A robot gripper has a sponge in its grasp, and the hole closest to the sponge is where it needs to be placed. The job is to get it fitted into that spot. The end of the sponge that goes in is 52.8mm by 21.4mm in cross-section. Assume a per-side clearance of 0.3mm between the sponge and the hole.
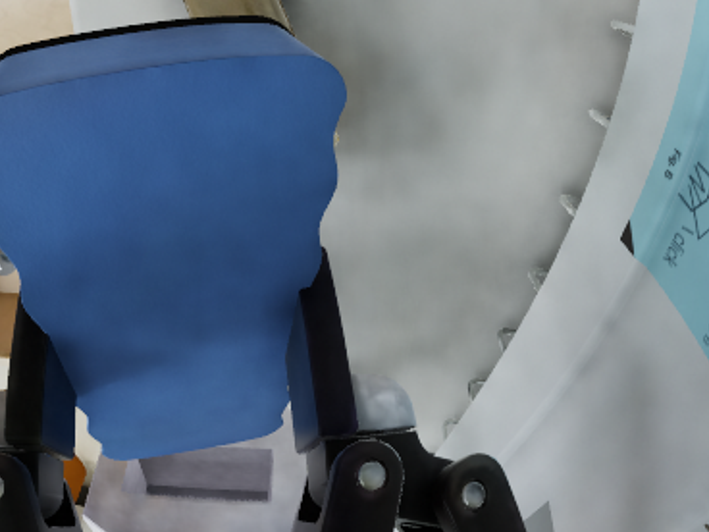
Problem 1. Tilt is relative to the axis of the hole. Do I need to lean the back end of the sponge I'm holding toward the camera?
No.

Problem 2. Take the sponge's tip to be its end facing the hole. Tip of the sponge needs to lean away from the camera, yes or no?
No

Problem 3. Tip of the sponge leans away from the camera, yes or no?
Yes

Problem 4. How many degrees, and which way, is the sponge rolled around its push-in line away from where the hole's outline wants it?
16° counterclockwise.

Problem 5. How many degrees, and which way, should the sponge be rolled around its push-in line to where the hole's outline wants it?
16° clockwise.
